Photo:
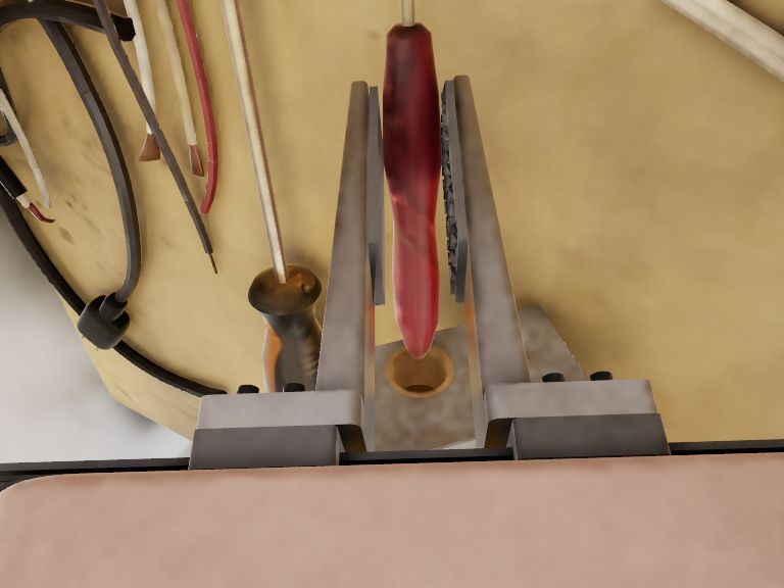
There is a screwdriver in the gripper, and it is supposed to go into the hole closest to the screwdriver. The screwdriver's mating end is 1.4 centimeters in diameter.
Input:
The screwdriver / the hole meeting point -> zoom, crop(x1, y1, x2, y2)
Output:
crop(290, 200, 510, 420)
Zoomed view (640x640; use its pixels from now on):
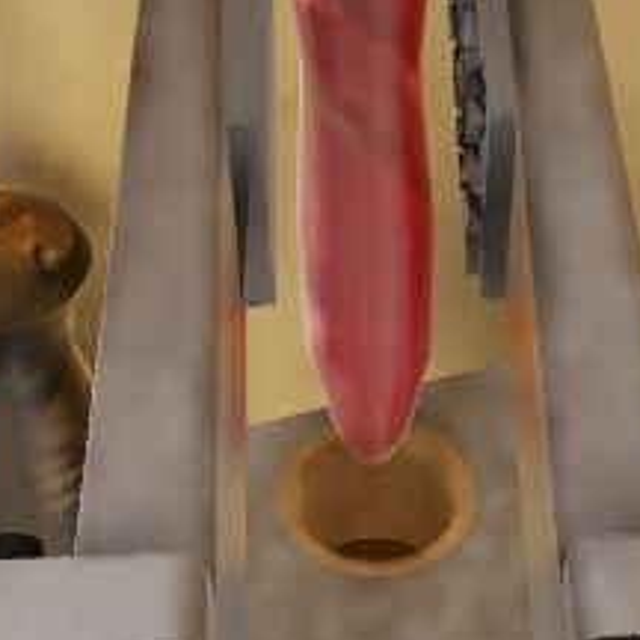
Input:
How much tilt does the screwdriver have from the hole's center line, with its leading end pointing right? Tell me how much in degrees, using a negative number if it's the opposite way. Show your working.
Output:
Leading end at (373, 453)
50 mm back along its center line: (360, 97)
If it were straight, that would be at (370, 117)
The difference has a component of 9.9 px left
At about 10.15 px/mm, that's 9.9 / 10.15 = 1.0 mm
Its back end leans asin(1.0 / 50) = 1° that way, so its leading end points right
Final answer: 1
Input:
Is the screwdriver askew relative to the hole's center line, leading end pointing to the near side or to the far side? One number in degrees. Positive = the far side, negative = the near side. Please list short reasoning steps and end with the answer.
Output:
If it were straight, the screwdriver would be seen about 41° from end-on
It's seen about 44° from end-on
Its back end leans 44 - 41 = 3° to the far side, so its leading end points to the near side
Final answer: -3
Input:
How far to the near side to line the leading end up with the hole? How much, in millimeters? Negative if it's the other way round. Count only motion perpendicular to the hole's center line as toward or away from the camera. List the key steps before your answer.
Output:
Leading end at (373, 453), hole at (375, 494)
Gap along the axis ≈ 4.7 mm
Pushed straight in, it lands at (373, 479)
Its miss has a component of 14.6 px to the far side
Scale that way ≈ 6.63 px/mm
Offset = 14.6 / 6.63 = 2.2 mm
Final answer: 2.2
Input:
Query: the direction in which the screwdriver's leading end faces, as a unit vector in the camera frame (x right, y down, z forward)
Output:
[0.05, 0.76, 0.65]
